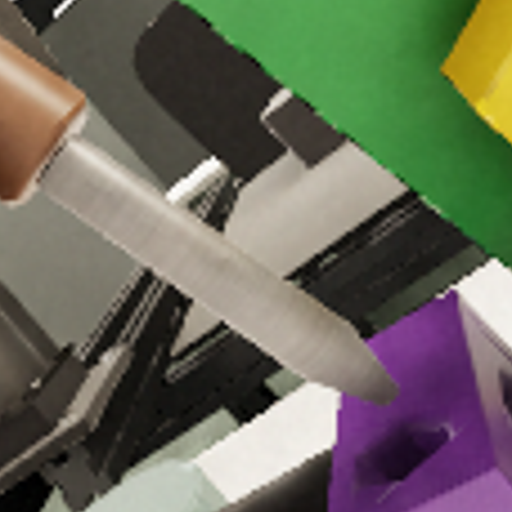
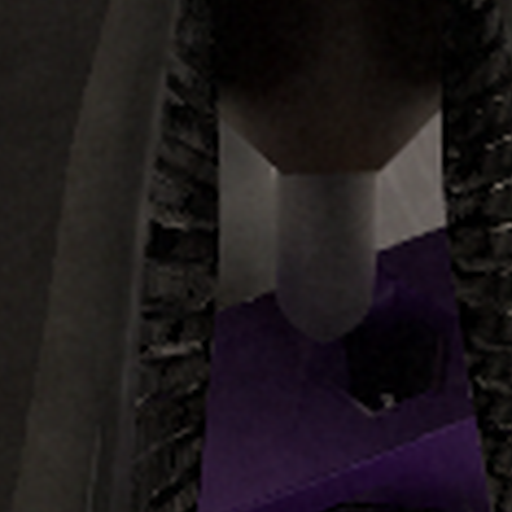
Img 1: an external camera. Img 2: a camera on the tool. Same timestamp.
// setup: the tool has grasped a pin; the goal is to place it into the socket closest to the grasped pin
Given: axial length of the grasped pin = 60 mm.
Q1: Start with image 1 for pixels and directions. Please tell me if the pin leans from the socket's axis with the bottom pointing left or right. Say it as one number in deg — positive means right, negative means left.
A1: 13.9
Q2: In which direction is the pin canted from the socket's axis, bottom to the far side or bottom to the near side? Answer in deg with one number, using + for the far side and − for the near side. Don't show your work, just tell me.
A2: -0.2
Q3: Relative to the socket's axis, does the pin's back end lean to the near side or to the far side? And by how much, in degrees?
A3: 0.2° to the far side
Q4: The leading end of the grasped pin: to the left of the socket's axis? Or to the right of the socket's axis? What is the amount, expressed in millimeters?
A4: 2 mm right
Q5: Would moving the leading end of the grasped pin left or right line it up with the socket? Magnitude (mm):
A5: 2 mm left
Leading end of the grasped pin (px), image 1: (392, 398)
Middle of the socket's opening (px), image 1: (401, 447)
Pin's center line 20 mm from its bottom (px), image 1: (185, 251)
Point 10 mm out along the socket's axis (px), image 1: (311, 346)
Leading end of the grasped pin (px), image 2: (324, 327)
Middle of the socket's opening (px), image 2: (381, 347)
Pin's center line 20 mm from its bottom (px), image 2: (326, 189)
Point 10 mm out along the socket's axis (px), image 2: (361, 254)
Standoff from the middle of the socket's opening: 2 mm
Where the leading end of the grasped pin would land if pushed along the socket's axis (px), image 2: (329, 348)
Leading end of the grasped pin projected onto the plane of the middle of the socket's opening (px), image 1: (413, 421)
